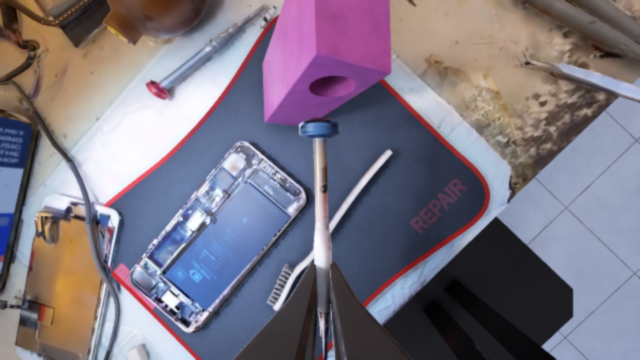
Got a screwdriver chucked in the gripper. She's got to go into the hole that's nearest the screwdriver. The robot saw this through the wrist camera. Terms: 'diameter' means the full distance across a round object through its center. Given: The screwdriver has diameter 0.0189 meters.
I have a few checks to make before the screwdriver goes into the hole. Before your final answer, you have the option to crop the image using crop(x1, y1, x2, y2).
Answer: crop(220, 20, 460, 260)
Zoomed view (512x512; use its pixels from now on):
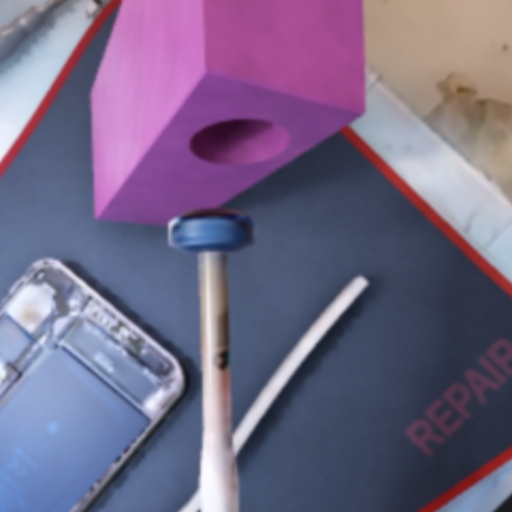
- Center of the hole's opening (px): [239, 144]
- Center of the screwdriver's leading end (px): [212, 213]
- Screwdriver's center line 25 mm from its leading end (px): [214, 329]
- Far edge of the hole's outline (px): [238, 164]
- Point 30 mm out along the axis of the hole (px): [243, 279]
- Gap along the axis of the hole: 16 mm
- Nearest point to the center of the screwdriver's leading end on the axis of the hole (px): [241, 217]
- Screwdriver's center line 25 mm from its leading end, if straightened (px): [215, 329]
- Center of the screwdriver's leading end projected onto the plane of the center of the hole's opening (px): [209, 137]
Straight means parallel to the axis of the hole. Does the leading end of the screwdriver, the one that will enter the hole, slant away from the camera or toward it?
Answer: toward
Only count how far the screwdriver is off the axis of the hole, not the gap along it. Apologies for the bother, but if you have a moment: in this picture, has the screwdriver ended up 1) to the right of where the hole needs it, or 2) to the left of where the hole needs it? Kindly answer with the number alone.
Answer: 2
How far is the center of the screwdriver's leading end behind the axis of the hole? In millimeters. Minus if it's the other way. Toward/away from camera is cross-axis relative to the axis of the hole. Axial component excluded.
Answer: -4
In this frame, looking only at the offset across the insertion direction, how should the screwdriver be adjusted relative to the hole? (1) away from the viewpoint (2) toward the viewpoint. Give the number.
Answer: 1
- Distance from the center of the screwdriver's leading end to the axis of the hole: 8 mm
